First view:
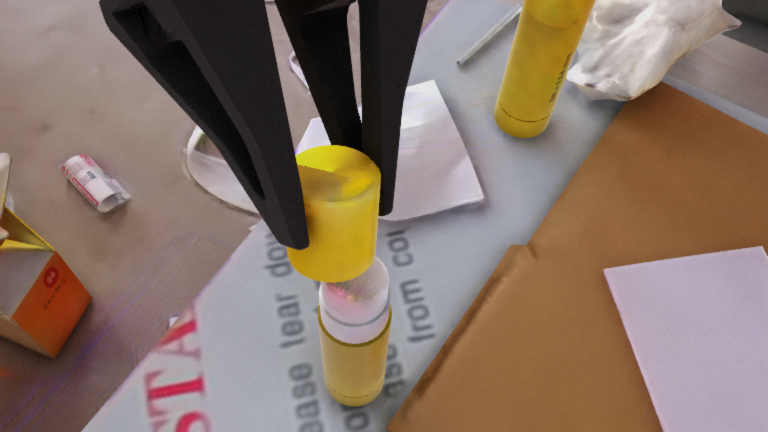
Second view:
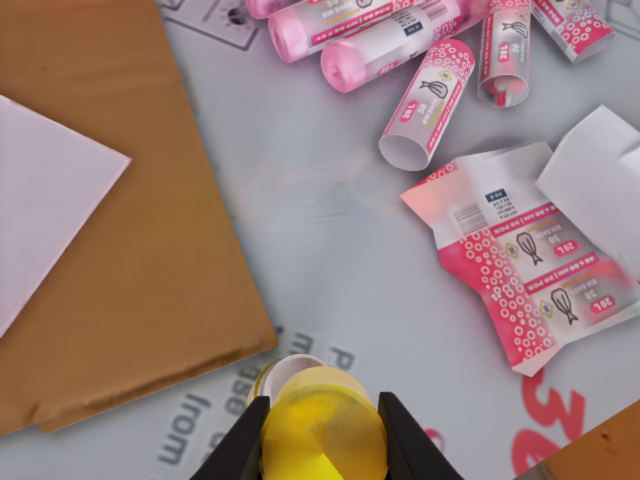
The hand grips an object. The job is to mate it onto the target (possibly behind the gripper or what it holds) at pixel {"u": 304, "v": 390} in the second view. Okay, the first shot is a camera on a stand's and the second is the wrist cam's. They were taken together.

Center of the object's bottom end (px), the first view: [331, 249]
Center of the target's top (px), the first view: [355, 273]
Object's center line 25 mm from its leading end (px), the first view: [332, 183]
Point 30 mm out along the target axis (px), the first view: [356, 221]
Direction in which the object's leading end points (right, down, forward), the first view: [-0.06, 0.74, 0.68]
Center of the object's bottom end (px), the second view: [322, 418]
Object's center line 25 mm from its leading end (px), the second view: [323, 447]
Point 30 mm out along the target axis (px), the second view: [323, 382]
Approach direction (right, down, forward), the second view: [-0.17, 0.35, 0.92]
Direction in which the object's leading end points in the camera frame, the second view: [0.00, 0.14, 0.99]
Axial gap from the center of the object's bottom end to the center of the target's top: 7.2 mm
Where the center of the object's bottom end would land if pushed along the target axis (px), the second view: [317, 418]
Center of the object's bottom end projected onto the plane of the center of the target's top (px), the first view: [332, 261]
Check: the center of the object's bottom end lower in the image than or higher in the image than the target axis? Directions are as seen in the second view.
Lower
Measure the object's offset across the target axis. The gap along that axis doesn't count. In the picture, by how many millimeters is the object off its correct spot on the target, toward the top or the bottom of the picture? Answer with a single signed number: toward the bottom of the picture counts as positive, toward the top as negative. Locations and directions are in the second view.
+7.1 mm
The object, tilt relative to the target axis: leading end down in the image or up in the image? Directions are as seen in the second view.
Up
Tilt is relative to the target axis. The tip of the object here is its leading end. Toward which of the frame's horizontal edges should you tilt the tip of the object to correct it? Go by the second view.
Toward the bottom edge
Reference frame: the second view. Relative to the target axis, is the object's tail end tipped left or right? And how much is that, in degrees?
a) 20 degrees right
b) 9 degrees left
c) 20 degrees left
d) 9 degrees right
b
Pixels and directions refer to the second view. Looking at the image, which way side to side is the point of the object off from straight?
Right
